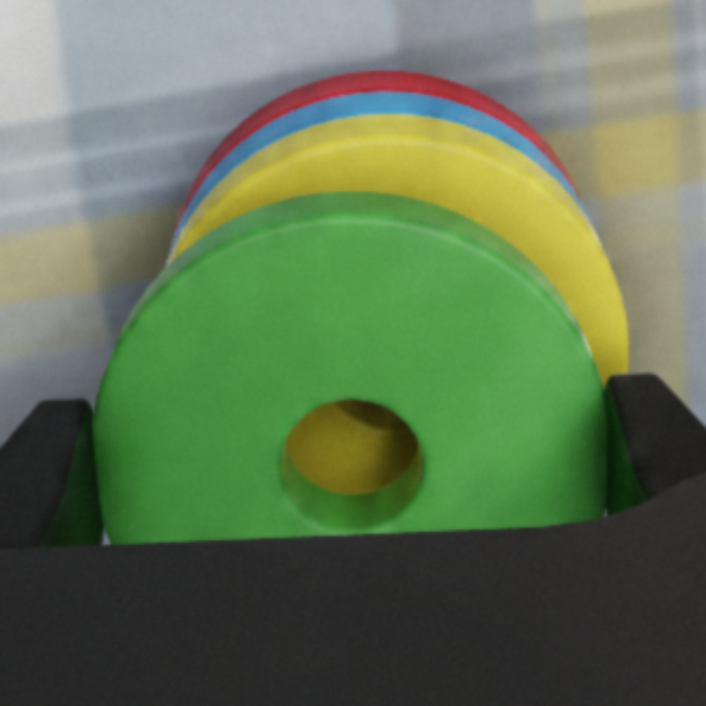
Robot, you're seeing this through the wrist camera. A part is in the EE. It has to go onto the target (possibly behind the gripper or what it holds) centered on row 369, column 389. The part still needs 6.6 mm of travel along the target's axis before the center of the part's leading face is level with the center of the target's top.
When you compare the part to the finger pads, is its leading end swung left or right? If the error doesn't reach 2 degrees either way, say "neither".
neither
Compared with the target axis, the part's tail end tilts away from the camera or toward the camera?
toward
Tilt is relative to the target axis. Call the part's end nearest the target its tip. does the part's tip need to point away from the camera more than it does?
no
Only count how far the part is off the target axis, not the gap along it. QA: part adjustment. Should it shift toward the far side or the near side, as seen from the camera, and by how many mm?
Near side, 2.9 mm
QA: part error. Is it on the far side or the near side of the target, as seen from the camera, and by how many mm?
Far side, 2.9 mm
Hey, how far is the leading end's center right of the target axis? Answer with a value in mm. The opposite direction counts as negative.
-3.5
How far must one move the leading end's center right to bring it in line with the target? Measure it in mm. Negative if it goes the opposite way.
+3.5
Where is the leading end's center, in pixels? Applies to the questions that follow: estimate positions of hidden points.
[352, 430]
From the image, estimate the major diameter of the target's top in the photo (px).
486 px
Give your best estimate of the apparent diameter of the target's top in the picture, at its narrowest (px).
441 px
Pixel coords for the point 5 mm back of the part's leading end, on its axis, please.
[351, 453]
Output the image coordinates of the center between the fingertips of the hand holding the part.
[332, 433]
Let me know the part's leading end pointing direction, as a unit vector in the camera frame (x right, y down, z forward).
[0.00, -0.34, 0.94]
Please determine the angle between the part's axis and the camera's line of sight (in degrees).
23 degrees
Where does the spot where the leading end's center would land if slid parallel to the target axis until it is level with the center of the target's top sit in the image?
[352, 399]
